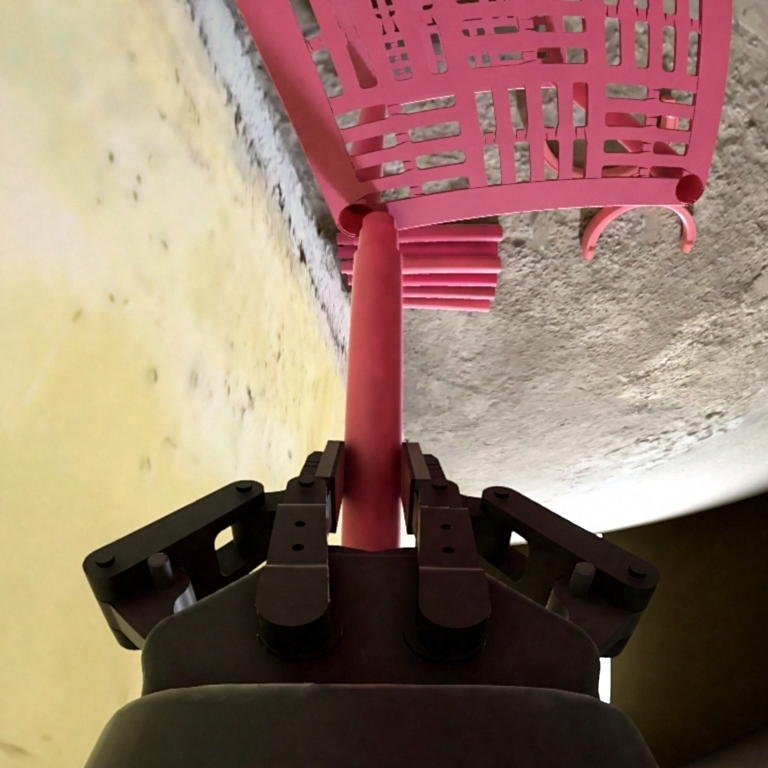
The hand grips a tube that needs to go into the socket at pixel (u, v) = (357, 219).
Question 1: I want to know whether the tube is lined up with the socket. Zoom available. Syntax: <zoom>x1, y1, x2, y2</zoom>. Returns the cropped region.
<zoom>310, 160, 480, 330</zoom>
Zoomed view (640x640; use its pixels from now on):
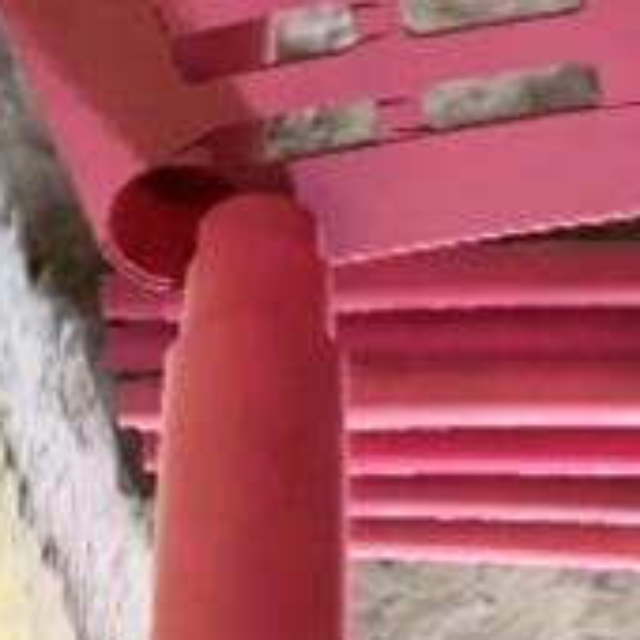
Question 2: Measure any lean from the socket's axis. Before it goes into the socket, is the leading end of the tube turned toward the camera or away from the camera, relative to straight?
toward
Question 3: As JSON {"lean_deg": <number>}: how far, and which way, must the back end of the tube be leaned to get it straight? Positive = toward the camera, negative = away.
{"lean_deg": 14}
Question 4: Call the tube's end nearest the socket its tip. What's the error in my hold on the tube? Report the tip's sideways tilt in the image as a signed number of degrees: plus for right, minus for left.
-2°
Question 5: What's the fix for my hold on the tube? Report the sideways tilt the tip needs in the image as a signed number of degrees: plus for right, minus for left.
2°
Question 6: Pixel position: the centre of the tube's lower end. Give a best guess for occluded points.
x=261, y=234
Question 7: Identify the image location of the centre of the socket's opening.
x=180, y=223
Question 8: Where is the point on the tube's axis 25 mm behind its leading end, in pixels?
x=256, y=370
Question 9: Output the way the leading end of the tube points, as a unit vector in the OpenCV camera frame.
[0.02, -0.96, 0.29]
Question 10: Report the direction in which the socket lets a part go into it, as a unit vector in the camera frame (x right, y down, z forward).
[0.02, -0.85, 0.52]
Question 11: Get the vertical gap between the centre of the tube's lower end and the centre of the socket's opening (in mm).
2.8
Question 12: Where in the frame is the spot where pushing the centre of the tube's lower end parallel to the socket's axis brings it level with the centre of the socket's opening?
x=261, y=224
